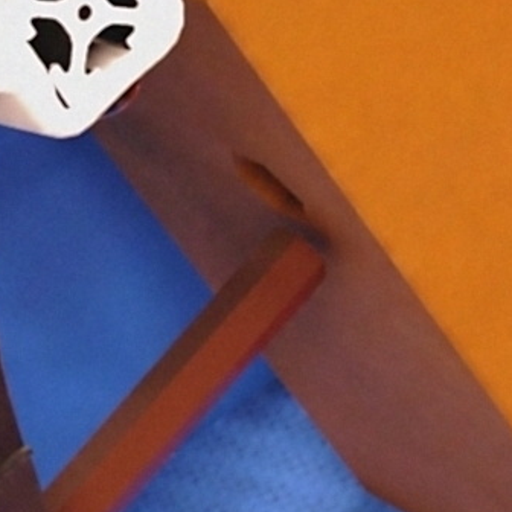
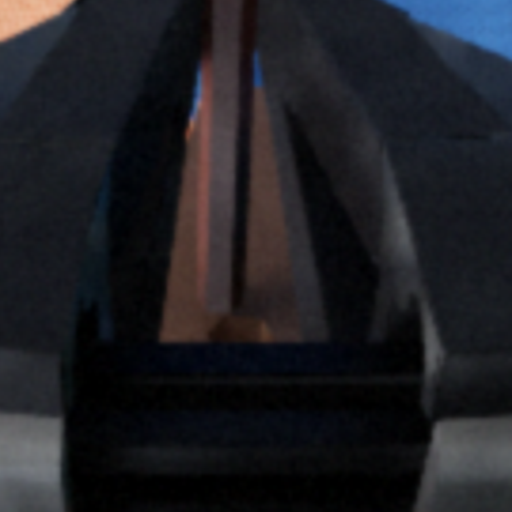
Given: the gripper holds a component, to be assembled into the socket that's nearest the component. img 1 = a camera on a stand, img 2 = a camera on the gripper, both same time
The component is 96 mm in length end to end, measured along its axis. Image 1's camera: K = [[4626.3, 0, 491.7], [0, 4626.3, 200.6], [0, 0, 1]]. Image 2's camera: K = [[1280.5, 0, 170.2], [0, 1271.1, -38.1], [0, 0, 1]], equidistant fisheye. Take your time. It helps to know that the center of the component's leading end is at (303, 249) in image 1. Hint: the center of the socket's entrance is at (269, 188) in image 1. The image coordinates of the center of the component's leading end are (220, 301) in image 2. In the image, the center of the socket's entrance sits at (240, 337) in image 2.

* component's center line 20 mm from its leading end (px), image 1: (169, 401)
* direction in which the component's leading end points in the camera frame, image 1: [0.62, -0.72, 0.31]
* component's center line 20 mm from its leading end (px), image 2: (224, 194)
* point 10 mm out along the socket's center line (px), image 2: (244, 286)
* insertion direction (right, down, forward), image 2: [-0.02, 0.90, 0.44]
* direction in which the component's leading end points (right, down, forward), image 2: [-0.01, 0.89, 0.45]
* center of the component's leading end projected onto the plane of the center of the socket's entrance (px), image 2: (219, 312)
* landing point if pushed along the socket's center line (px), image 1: (318, 231)
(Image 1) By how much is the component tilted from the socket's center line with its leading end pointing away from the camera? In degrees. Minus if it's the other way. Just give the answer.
1
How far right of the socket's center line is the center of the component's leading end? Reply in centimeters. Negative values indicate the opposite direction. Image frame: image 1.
0.63
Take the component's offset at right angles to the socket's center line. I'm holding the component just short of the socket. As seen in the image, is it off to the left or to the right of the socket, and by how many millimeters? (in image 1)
To the right, 6.3 mm
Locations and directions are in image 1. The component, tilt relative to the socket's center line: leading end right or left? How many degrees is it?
0°
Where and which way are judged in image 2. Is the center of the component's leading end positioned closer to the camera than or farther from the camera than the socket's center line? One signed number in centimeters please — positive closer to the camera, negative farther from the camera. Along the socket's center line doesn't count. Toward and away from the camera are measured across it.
-0.53
